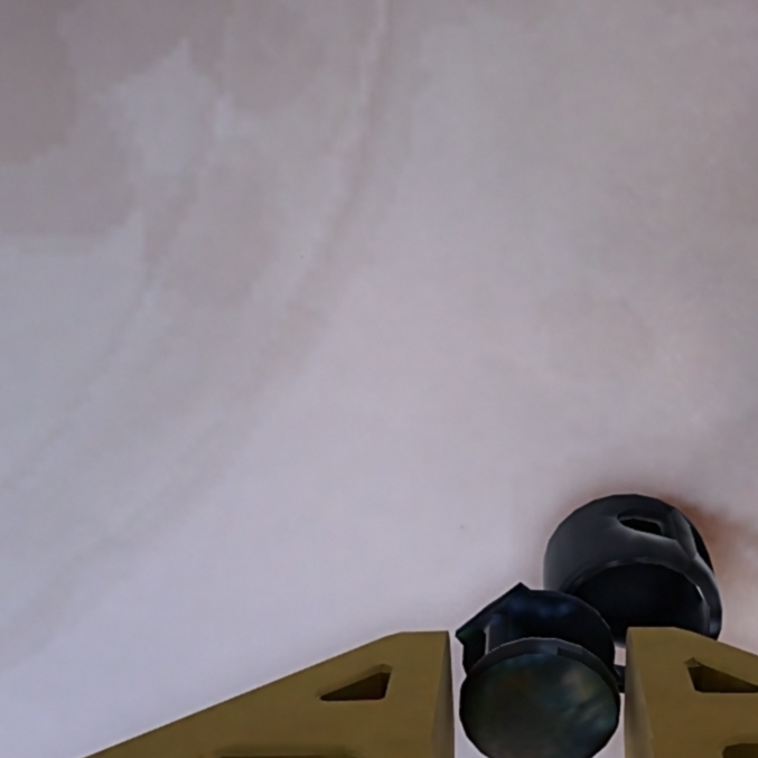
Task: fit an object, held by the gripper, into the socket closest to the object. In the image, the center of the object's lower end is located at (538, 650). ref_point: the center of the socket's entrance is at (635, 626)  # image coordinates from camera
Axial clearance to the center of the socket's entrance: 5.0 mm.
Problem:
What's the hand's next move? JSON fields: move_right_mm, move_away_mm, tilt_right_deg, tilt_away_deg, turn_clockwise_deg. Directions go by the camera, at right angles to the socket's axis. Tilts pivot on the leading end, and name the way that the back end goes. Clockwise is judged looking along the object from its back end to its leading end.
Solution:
{"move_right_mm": 8.9, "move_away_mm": 2.5, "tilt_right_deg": 1, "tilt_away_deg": -1, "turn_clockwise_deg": 0}
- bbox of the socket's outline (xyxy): [563, 564, 707, 684]
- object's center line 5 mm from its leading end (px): (539, 691)
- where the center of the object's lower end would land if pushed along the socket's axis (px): (536, 614)
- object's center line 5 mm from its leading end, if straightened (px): (540, 690)
